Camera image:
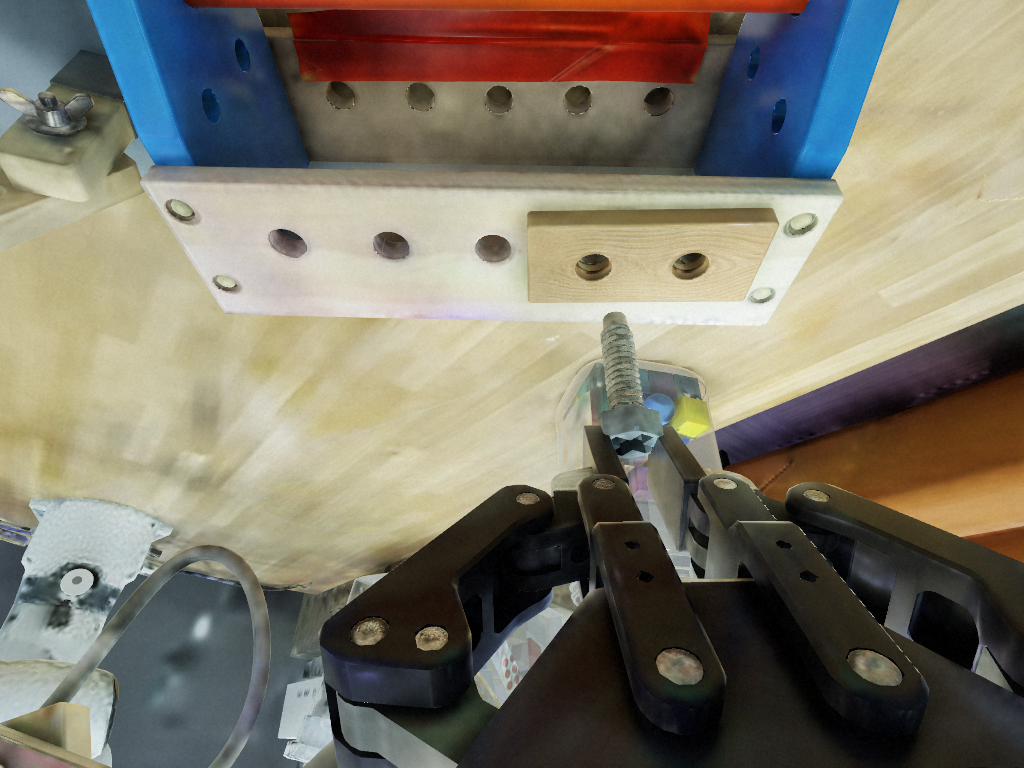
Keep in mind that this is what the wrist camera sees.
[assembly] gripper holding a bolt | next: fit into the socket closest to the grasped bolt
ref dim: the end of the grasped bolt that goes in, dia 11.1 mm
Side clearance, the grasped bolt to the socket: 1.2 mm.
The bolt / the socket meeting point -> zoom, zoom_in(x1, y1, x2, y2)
zoom_in(490, 210, 720, 440)
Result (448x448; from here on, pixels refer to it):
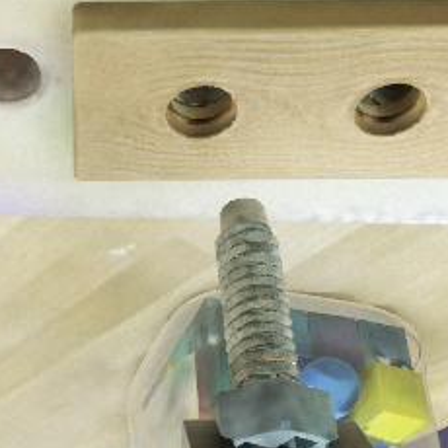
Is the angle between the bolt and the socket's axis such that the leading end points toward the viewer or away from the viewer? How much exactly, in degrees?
toward, 1°
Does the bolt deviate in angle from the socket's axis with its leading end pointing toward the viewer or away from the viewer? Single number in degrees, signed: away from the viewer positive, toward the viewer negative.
-1
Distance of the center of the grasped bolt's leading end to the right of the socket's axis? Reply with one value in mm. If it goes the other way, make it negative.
+6
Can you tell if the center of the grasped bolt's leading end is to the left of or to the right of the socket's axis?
right
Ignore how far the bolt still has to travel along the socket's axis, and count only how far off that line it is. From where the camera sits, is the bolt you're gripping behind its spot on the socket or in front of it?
Behind
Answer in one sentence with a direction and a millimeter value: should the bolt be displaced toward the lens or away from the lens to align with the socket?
It should be displaced 3 mm toward the lens.
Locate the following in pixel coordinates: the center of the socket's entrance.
(201, 113)
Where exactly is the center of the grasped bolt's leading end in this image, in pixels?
(242, 210)
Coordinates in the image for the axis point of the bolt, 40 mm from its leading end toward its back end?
(266, 398)
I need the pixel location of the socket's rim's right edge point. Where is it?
(236, 108)
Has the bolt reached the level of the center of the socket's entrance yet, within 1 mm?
no
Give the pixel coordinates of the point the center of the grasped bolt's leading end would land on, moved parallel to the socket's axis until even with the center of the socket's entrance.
(232, 120)
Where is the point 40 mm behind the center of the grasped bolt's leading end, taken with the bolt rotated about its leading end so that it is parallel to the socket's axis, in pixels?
(262, 396)
